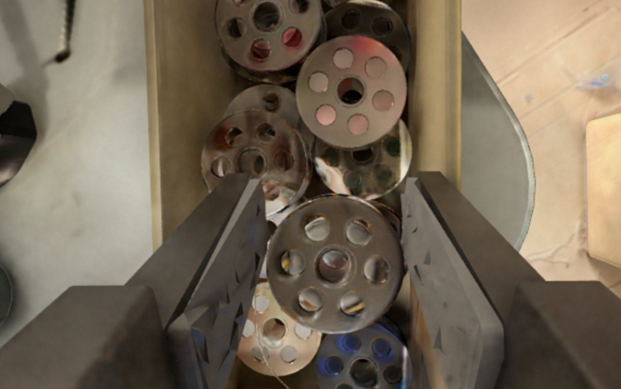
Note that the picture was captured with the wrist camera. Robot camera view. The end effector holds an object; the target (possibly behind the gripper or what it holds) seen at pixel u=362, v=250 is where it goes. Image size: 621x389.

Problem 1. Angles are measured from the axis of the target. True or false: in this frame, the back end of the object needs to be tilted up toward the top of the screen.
True

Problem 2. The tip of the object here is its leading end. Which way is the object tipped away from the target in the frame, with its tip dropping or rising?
rising

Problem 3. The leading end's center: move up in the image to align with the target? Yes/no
no

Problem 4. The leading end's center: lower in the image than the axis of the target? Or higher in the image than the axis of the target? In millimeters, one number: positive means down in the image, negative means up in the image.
-2.3
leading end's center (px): (335, 253)
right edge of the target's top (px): (413, 250)
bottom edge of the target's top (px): (362, 299)
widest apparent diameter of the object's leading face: 121 px
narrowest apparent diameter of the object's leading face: 119 px
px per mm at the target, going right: 3.8
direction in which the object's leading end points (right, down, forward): [0.02, -0.06, 1.00]

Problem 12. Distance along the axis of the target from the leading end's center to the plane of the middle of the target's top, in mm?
Hard to tell from nearly end-on: probably 11 to 22 mm. A look from the side would settle it.
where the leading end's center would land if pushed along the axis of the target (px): (340, 241)
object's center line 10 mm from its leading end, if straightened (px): (331, 263)
